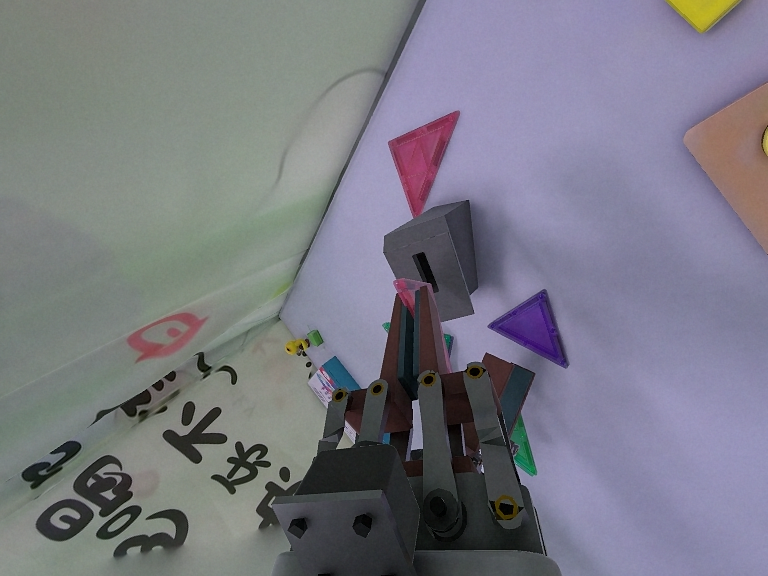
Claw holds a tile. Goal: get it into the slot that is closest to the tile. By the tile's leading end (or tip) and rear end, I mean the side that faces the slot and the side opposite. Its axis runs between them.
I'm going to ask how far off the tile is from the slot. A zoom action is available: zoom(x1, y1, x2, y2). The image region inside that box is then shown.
zoom(380, 210, 480, 310)
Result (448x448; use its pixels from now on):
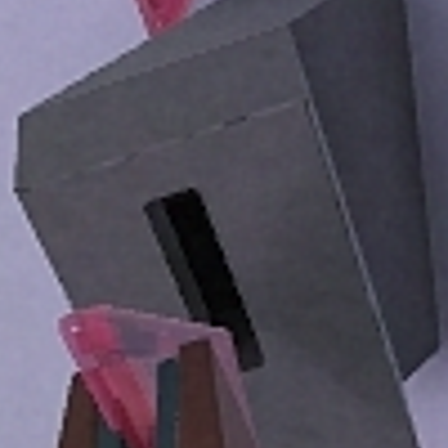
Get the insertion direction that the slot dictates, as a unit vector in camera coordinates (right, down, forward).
[0.03, -0.65, 0.76]
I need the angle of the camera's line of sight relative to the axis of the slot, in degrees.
38.1°
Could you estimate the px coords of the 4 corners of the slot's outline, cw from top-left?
(141, 203), (197, 185), (267, 365), (216, 379)
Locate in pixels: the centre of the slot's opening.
(207, 287)
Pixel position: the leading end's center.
(212, 336)
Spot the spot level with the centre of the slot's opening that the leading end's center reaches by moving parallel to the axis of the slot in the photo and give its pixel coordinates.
(208, 298)
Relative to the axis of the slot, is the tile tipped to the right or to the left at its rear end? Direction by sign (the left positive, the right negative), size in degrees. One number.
3.5
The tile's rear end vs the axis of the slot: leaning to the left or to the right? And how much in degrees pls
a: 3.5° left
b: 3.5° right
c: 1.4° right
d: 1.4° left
a
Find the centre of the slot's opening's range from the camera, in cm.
24.6 cm
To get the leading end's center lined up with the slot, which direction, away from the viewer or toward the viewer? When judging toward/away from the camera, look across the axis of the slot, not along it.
toward
